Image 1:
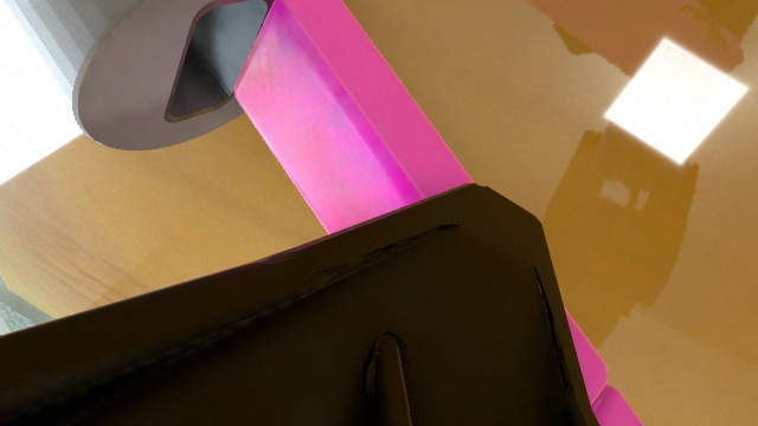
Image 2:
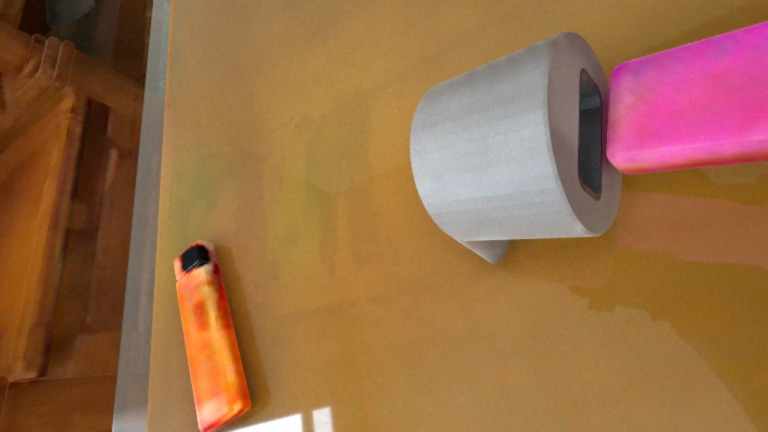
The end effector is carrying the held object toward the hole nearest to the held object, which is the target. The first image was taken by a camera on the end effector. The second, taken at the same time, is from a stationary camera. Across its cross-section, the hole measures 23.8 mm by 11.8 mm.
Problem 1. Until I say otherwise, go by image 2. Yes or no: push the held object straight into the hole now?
No. Swing the held object's back end 2.4 degrees toward the top of the picture, pivoting on its leading end. Move the held object 1.7 mm toward the bottom of the picture and 9.0 mm to the near side. Then push it straight in.

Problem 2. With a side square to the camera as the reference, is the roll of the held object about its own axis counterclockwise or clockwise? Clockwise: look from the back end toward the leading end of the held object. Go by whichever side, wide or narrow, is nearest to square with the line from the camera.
Clockwise

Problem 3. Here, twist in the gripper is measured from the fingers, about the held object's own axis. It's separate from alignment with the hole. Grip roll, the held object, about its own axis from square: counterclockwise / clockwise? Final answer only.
Counterclockwise

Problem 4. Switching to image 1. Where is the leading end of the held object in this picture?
(274, 35)

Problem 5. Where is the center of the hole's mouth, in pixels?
(216, 62)

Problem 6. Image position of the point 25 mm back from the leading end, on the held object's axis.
(370, 173)

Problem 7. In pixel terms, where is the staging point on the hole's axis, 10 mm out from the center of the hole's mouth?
(254, 114)

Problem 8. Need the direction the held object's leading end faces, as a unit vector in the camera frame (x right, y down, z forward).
[-0.57, -0.81, 0.11]

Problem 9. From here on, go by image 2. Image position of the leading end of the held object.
(612, 121)

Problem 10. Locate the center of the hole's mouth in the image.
(590, 134)

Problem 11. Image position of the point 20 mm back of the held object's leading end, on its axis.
(738, 97)

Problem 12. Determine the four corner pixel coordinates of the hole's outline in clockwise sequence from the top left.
(581, 69), (601, 96), (600, 198), (578, 179)

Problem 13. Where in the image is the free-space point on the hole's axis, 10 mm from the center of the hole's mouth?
(648, 122)

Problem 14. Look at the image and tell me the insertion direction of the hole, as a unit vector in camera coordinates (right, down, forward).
[-0.68, 0.08, 0.72]

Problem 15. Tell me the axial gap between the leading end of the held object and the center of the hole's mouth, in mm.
1.9 mm

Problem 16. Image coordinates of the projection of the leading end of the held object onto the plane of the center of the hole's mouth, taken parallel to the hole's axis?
(603, 123)

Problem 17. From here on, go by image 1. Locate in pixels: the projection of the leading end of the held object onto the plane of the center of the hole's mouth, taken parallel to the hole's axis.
(266, 26)

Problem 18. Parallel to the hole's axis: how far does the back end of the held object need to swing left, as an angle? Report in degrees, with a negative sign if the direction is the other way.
-1.5
